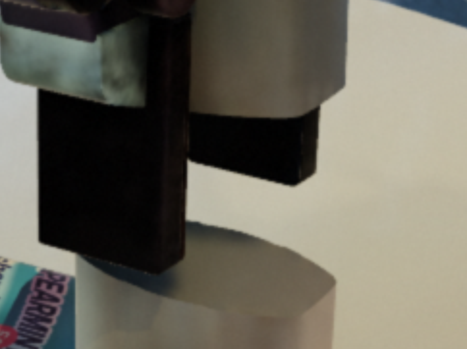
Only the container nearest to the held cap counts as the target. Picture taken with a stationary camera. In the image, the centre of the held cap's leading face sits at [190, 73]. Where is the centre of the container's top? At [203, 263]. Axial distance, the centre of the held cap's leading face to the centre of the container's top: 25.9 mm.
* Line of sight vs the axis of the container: 62 degrees
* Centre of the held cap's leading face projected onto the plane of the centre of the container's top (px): [187, 229]

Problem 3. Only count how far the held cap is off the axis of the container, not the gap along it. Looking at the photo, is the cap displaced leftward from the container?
Yes

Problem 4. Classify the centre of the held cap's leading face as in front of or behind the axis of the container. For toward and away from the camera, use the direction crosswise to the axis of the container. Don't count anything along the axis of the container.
Behind

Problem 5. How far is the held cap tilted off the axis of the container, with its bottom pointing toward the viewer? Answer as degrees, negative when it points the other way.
1

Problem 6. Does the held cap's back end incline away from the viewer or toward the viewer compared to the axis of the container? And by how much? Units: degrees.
1 degree away
